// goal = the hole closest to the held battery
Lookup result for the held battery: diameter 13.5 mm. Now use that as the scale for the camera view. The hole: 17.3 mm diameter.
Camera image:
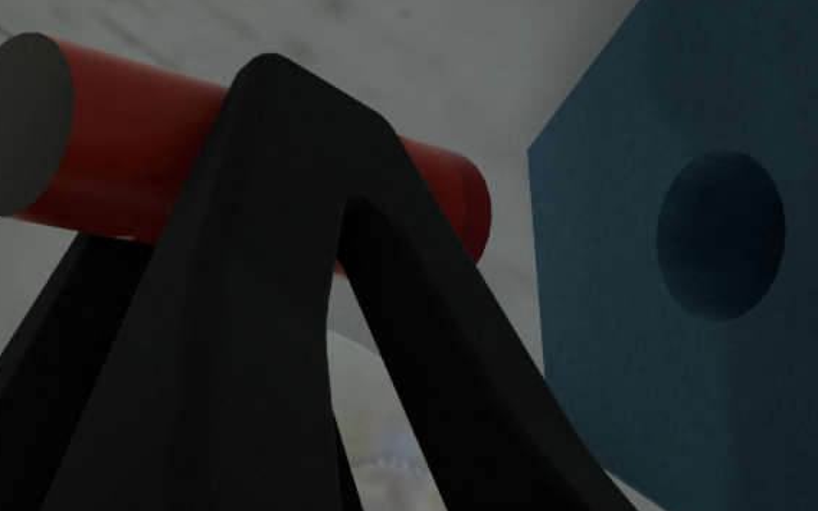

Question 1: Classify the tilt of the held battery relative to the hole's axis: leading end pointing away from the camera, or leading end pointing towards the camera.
away
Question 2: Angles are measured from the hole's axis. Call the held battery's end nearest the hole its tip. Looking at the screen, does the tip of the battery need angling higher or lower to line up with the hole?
Higher
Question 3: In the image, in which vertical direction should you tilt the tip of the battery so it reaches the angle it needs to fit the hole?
Up
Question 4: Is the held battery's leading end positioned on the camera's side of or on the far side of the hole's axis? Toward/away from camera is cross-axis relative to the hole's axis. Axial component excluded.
far side
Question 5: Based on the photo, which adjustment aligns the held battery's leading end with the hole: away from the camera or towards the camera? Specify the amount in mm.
towards, 4.9 mm
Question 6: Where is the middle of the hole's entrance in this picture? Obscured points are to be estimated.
[718, 234]
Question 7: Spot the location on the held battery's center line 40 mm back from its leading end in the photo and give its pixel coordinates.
[112, 146]
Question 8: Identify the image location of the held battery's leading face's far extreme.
[386, 214]
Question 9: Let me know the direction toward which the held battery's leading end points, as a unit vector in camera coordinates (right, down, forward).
[0.68, 0.21, 0.70]
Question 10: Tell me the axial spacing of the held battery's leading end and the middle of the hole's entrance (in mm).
31.0 mm
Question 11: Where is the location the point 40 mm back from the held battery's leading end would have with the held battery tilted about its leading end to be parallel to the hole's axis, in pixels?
[44, 172]
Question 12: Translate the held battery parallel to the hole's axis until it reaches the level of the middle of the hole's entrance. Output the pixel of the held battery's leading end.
[680, 253]
